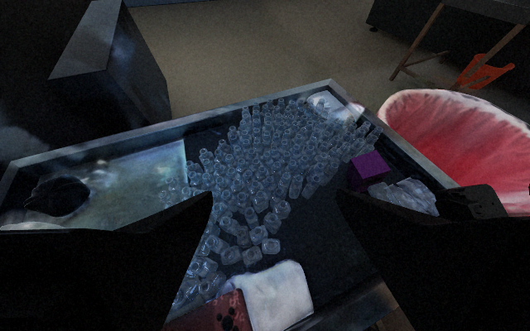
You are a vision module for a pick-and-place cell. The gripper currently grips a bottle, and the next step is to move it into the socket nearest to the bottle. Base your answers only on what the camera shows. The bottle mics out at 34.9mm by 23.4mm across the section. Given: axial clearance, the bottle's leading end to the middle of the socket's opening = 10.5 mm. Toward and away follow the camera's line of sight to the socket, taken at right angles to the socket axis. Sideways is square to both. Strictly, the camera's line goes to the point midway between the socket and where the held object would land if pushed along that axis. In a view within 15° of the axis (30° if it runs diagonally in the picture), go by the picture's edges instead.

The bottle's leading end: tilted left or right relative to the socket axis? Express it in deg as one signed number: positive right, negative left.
0

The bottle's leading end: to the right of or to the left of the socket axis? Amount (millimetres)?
2.1 mm right

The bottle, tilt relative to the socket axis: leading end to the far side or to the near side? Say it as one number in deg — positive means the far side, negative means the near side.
+1

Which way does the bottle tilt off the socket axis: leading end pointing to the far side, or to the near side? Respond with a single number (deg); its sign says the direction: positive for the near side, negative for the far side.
-1

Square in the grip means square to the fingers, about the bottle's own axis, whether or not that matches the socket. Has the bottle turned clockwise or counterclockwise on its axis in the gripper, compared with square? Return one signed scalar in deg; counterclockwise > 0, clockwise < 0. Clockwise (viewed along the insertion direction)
+25

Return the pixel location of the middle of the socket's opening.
(371, 181)

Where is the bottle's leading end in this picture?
(375, 185)

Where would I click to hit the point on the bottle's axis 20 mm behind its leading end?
(380, 193)

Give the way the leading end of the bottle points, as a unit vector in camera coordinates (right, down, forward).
[-0.20, -0.83, 0.53]

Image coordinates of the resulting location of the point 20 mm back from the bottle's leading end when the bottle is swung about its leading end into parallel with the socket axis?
(381, 193)

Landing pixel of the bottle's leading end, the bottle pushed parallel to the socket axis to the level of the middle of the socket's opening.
(372, 181)

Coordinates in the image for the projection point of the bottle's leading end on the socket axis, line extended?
(374, 186)
